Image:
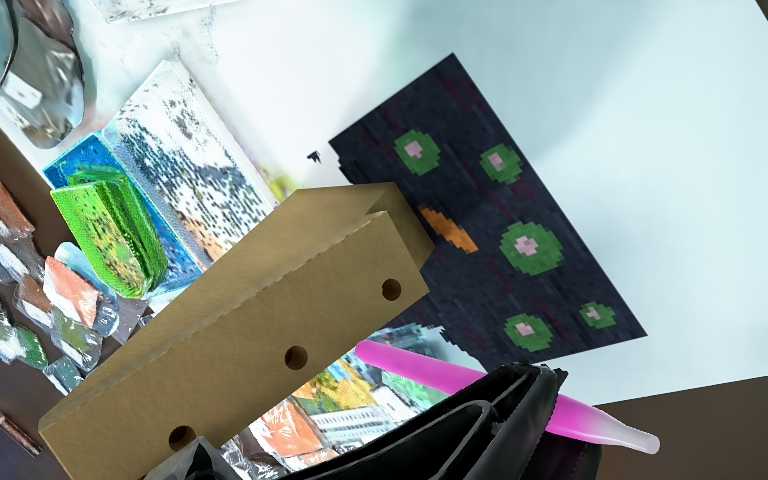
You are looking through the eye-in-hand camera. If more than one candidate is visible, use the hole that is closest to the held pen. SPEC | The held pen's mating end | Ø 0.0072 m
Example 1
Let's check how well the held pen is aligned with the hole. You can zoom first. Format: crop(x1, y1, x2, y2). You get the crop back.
crop(260, 260, 430, 430)
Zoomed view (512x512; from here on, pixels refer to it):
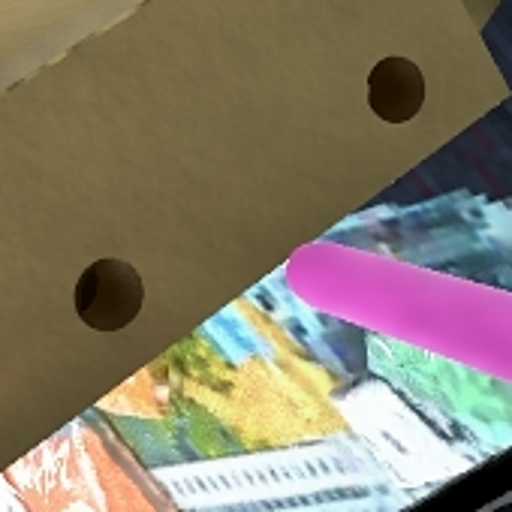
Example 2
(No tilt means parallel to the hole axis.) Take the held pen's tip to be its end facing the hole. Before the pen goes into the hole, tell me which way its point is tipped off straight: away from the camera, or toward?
Away
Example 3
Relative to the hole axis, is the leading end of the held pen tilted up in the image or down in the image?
Up
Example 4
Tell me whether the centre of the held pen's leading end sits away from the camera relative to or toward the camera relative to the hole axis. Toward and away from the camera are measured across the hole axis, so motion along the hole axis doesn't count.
Away
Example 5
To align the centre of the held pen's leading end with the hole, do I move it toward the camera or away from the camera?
Toward
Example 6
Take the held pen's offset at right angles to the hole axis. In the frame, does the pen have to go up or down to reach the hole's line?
It has to go down in the frame.
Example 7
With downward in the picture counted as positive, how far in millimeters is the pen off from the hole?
-7.1 mm
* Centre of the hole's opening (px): [109, 294]
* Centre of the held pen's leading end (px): [311, 271]
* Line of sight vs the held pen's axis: 22°
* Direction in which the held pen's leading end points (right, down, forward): [-0.39, 0.04, 0.92]
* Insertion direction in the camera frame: [-0.47, 0.08, 0.88]
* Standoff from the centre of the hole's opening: 3.11 cm
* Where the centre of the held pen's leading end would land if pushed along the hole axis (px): [199, 252]
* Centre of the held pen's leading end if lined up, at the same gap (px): [212, 320]
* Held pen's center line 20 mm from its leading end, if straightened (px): [400, 286]
